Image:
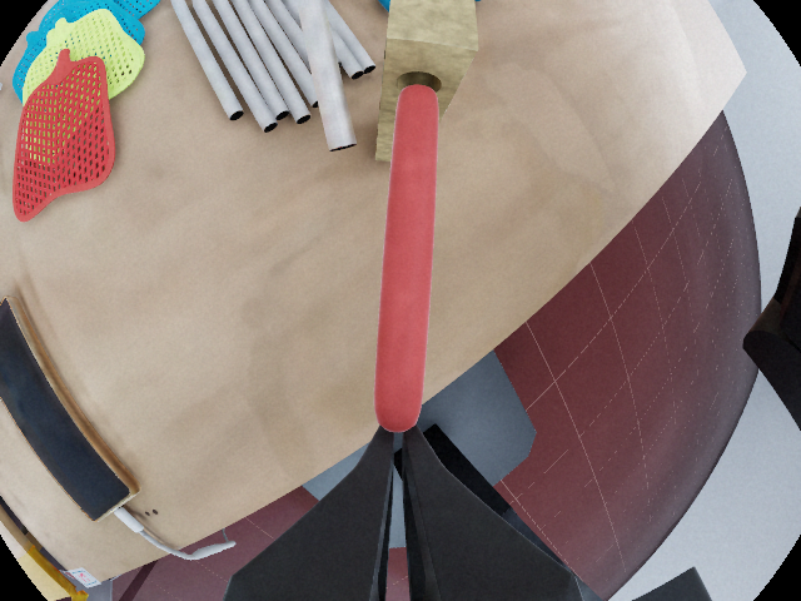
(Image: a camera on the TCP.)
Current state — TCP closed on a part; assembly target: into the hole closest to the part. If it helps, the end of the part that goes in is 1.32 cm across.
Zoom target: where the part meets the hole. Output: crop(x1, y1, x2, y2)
crop(320, 0, 590, 270)
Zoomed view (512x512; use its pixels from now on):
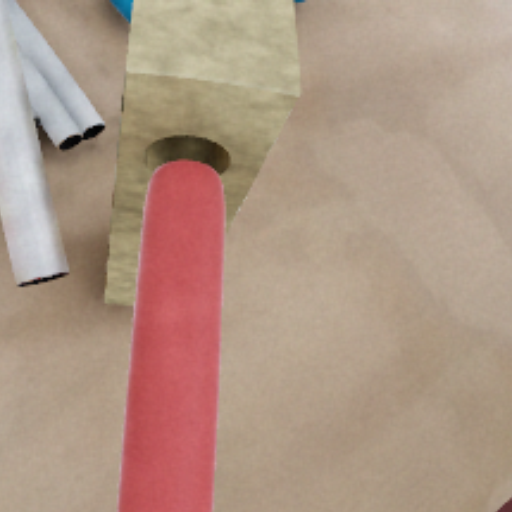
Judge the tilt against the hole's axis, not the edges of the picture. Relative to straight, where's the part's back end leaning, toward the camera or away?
It's leaning toward the camera.
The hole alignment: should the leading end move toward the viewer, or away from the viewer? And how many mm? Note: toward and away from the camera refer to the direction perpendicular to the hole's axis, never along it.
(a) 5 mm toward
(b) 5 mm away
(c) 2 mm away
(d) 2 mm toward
b
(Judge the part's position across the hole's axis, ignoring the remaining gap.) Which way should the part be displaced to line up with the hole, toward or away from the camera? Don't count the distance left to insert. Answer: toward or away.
away
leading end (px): [186, 178]
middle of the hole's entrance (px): [186, 159]
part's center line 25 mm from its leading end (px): [178, 306]
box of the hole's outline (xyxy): [142, 135, 230, 181]
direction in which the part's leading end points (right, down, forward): [0.07, -1.00, -0.01]
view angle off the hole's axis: 56°
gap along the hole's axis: 8 mm
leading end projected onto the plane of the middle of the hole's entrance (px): [188, 143]
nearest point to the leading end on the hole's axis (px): [185, 194]
